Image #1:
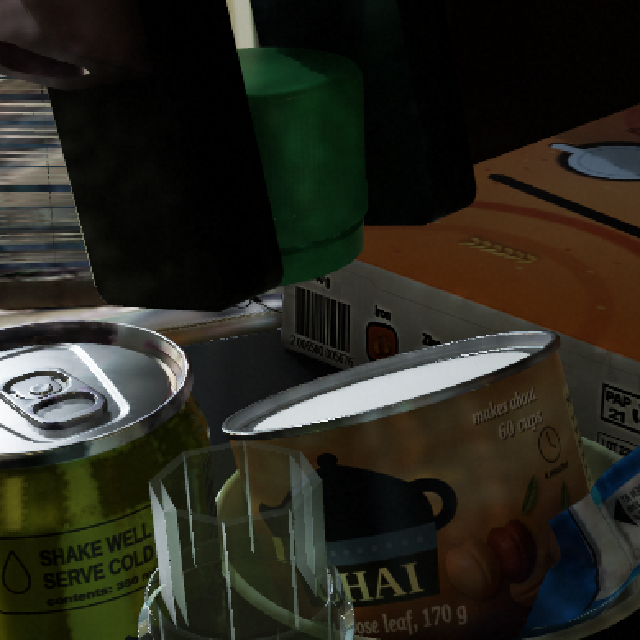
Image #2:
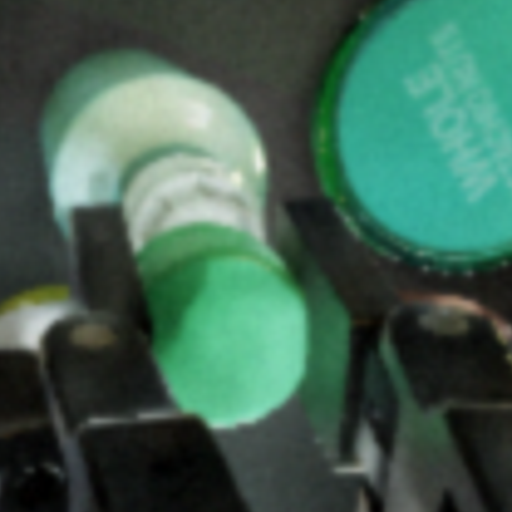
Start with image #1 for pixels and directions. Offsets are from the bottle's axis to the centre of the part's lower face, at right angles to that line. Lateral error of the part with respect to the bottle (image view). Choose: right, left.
Right

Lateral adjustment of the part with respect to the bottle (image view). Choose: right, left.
Left

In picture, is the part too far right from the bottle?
Yes

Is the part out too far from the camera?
Yes

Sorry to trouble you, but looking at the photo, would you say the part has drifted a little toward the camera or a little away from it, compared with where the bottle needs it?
away

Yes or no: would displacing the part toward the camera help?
Yes
